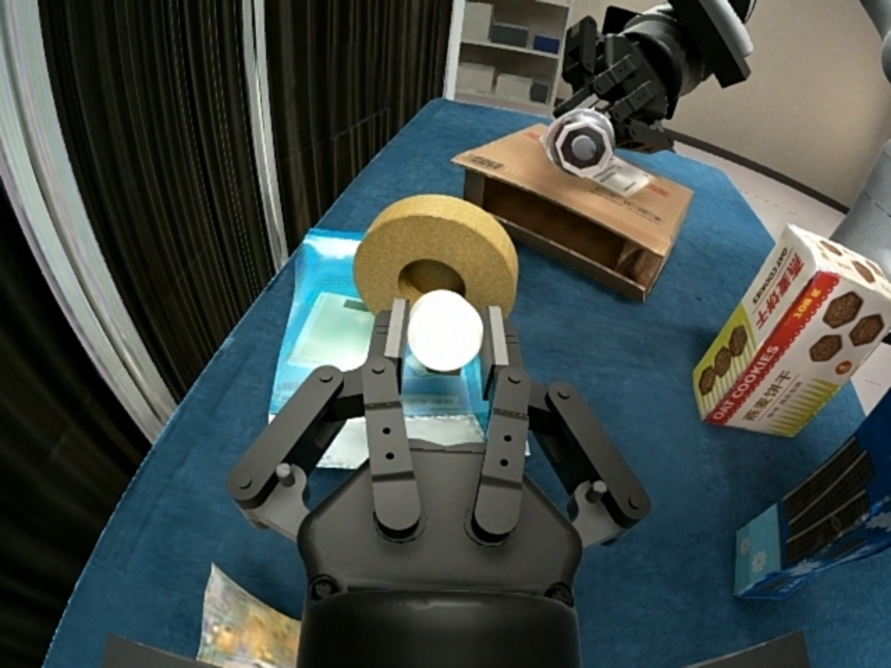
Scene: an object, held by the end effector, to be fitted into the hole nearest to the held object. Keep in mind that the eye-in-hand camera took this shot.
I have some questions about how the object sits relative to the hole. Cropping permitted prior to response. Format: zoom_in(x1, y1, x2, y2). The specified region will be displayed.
zoom_in(380, 200, 550, 370)
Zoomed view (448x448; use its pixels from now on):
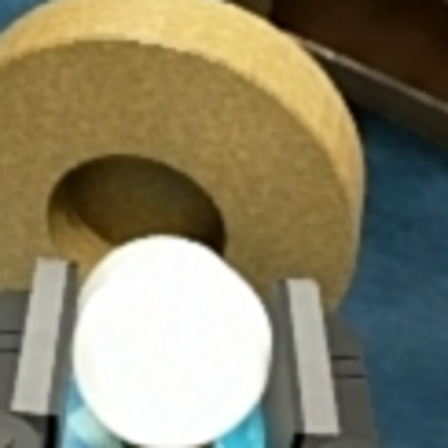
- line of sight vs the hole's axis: 41°

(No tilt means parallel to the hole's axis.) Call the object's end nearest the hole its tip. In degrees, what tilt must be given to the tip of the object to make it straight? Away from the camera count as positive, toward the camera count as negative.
-31°

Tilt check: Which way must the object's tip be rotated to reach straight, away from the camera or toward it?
The tip must be rotated 31° toward the camera.
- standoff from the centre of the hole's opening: 30.8 mm
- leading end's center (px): (160,318)

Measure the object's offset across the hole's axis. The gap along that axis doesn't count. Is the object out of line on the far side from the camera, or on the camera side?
On the camera side, 8.2 mm.
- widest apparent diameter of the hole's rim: 184 px
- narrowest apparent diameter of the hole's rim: 139 px
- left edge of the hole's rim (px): (47,202)

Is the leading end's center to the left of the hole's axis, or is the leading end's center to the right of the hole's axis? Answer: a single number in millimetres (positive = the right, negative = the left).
+9.9

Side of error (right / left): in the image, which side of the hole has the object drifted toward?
Right
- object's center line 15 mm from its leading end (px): (168,342)
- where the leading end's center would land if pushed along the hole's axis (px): (190,216)
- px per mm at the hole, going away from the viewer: 3.7
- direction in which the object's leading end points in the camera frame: [-0.10, -0.30, 0.95]

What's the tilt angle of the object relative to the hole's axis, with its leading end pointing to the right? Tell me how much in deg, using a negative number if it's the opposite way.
-9

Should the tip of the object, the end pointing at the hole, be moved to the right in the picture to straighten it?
Yes
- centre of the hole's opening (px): (135,230)
